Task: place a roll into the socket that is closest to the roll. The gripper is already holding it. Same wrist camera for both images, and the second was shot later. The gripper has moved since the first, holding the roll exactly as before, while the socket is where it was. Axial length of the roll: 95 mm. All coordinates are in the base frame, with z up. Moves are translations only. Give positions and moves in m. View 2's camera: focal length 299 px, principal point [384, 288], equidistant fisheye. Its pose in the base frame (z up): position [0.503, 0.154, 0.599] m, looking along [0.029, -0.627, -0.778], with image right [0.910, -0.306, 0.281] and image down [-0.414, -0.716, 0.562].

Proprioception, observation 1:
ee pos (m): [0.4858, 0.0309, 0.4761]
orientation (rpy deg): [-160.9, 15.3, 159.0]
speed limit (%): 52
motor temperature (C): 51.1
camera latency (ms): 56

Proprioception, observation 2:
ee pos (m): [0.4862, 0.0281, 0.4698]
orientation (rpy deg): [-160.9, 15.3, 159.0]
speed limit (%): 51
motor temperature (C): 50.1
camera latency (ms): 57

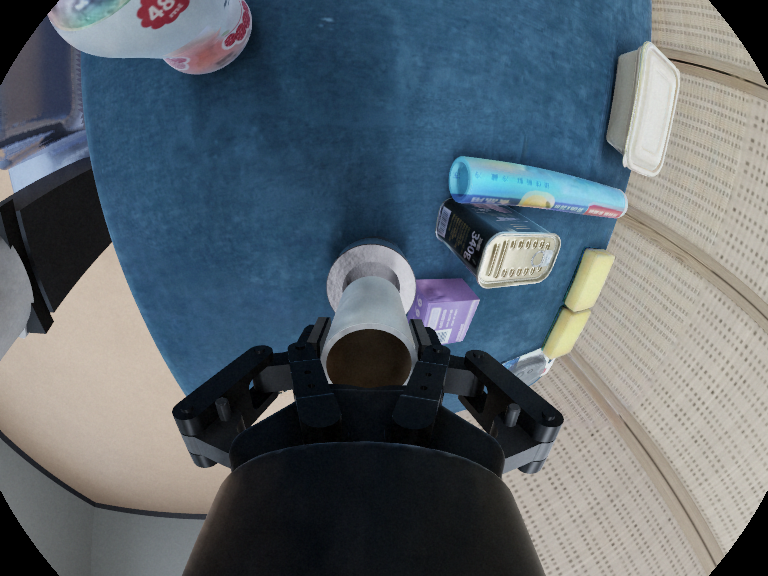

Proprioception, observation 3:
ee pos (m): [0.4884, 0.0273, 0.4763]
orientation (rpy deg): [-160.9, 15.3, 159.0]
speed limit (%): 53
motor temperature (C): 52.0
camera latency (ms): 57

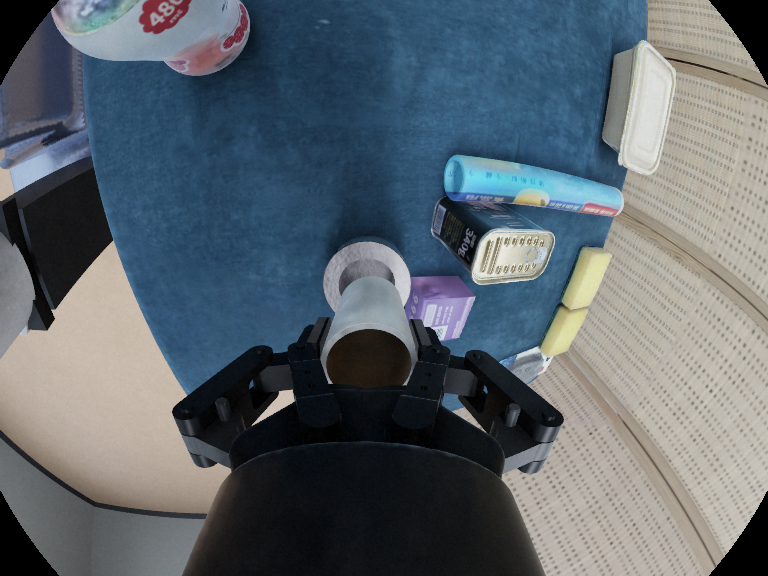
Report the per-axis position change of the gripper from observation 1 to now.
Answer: [0.0026, -0.0036, 0.0002]
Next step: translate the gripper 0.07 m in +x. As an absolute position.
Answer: [0.5584, 0.0273, 0.4763]
